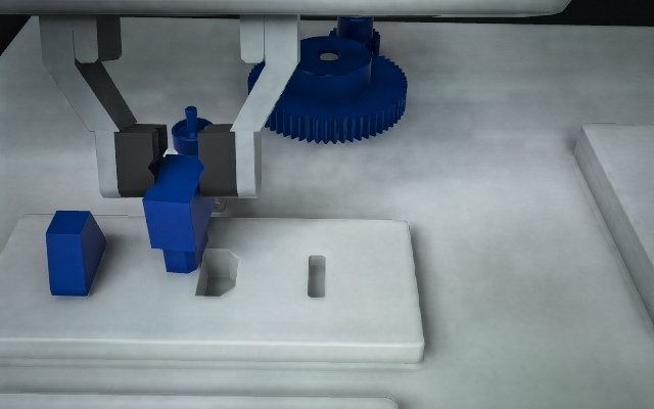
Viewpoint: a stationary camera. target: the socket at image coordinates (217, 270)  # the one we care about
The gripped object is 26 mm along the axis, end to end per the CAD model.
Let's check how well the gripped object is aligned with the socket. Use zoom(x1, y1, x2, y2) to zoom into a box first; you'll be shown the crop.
zoom(100, 110, 300, 310)
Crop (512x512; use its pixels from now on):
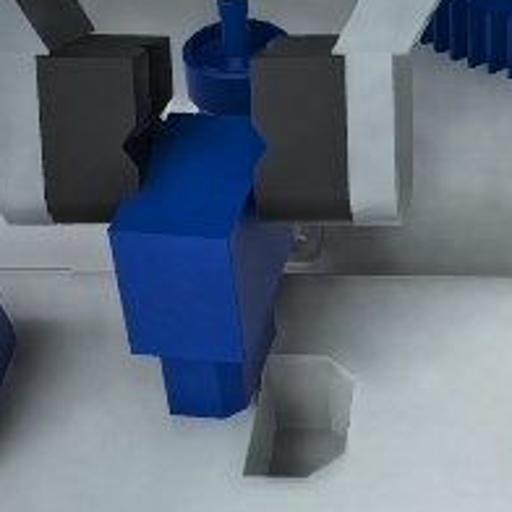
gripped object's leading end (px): [226, 366]
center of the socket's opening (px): [299, 412]
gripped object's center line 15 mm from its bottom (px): [210, 259]
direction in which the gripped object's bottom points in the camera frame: [0.00, 0.79, 0.61]
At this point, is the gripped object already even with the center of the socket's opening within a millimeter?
yes
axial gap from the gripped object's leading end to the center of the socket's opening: 0.4 mm
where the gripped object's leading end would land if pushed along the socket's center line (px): [227, 369]
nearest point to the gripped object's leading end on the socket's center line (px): [299, 409]
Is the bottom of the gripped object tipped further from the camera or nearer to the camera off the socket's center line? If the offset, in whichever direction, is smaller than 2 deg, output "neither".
neither
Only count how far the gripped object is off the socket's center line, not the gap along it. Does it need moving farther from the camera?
No.
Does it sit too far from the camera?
Yes.
